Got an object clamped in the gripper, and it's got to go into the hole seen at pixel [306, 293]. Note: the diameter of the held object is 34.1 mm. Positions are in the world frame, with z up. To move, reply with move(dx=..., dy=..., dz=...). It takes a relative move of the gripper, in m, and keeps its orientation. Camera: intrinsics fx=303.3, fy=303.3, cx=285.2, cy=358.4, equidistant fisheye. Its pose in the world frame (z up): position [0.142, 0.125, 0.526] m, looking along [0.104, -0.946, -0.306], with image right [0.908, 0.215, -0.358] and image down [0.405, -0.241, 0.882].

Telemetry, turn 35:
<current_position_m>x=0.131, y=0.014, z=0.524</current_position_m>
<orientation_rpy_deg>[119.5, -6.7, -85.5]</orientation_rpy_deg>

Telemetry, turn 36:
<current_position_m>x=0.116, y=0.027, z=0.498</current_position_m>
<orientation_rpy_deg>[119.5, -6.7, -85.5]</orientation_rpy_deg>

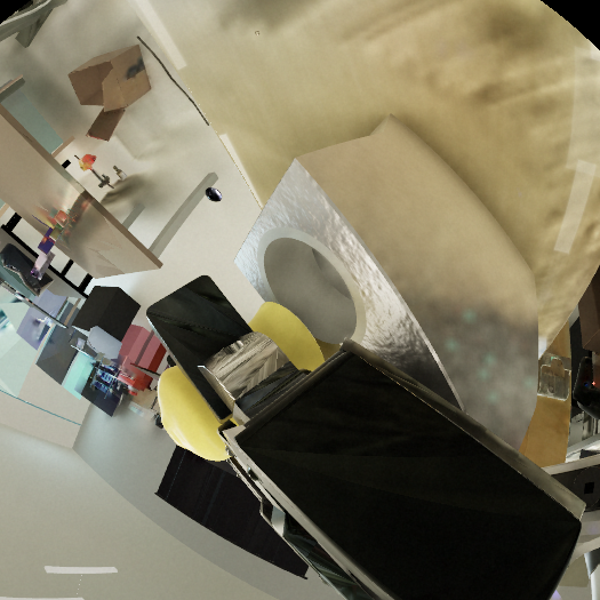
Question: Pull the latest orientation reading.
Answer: [119.5, -6.7, -85.5]

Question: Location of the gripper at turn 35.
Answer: x=0.131, y=0.014, z=0.524

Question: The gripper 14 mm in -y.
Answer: move(dx=0.000, dy=-0.014, dz=0.000)
